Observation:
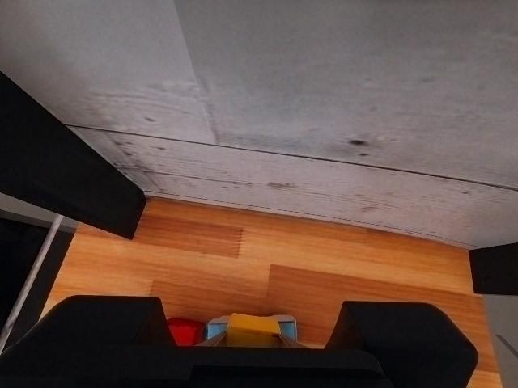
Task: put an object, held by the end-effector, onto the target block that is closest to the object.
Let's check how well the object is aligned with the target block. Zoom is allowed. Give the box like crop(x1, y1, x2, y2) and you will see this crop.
crop(140, 188, 340, 388)
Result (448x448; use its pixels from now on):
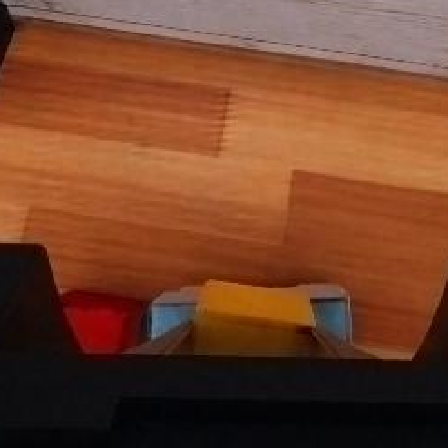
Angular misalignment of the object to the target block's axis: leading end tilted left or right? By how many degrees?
Right, 0.8°
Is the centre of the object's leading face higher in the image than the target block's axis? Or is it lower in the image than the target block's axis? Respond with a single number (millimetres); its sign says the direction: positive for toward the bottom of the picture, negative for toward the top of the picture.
-4.8
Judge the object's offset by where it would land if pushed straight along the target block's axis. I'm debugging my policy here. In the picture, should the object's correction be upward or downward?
Downward
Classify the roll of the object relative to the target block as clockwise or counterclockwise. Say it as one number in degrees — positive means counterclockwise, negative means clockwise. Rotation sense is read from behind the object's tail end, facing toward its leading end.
-9.1
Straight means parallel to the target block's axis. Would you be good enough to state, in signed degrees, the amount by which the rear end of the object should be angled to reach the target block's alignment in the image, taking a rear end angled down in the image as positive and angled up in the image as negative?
-8.2°
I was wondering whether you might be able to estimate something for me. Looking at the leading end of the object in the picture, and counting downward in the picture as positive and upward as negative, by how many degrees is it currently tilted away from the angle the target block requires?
-8.2°
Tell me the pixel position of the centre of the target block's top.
(249, 356)
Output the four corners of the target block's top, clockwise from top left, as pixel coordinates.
(147, 303), (348, 296), (356, 411), (142, 419)
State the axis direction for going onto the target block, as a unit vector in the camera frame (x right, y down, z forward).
[-0.02, 0.34, 0.94]
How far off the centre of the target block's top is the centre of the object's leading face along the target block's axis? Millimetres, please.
Can't tell exactly when looking along the axis: roughly 0 to 13 mm. A side view would help.
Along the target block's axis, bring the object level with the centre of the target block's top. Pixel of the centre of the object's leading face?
(251, 337)
